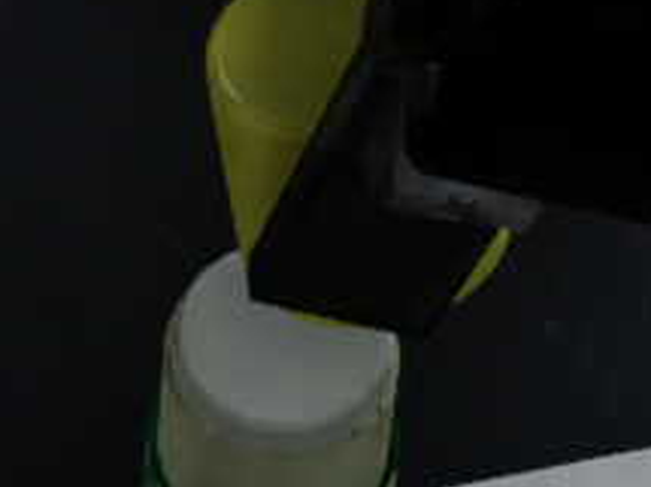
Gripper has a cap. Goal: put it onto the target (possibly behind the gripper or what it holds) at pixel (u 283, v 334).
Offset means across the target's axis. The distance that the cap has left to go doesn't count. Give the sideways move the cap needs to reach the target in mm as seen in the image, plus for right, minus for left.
-9 mm
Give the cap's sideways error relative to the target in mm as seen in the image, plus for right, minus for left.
+9 mm
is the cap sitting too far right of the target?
yes
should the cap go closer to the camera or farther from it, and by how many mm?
closer to the camera, 5 mm
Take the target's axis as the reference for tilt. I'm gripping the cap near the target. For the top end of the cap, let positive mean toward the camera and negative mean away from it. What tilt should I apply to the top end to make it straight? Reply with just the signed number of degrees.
13
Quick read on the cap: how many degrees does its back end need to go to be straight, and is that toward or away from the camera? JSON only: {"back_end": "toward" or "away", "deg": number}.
{"back_end": "toward", "deg": 13}
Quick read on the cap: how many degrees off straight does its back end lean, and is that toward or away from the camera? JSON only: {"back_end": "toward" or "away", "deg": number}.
{"back_end": "away", "deg": 13}
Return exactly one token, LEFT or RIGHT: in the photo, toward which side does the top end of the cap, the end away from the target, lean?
LEFT
